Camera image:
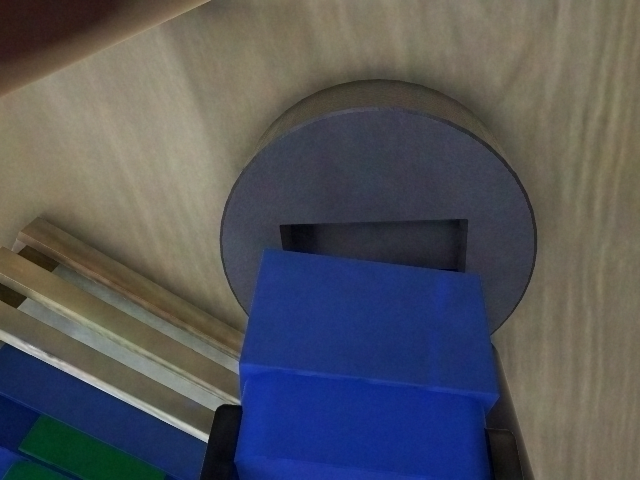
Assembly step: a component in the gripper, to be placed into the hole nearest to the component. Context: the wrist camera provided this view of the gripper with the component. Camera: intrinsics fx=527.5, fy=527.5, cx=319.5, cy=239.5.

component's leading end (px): (364, 294)
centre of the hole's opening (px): (373, 261)
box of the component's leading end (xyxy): [262, 247, 481, 335]
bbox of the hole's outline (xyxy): [279, 218, 468, 299]
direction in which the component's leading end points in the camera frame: [0.08, -0.71, 0.70]
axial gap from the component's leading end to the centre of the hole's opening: 27.5 mm
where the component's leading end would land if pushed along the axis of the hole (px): (366, 247)
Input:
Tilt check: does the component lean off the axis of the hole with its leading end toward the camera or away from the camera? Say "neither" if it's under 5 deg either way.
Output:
toward
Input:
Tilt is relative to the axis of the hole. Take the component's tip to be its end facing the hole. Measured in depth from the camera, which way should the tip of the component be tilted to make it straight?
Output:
Away from the camera
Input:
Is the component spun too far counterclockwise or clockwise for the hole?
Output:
Clockwise
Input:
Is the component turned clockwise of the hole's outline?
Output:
Yes.
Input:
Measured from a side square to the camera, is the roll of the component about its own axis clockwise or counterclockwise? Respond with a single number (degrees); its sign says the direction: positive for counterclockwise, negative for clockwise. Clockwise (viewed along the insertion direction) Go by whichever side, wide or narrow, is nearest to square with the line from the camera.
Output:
-7
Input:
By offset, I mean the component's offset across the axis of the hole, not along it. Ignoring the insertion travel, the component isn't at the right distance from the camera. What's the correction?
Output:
Move it farther from the camera.
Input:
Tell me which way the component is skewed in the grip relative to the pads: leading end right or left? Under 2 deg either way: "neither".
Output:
neither
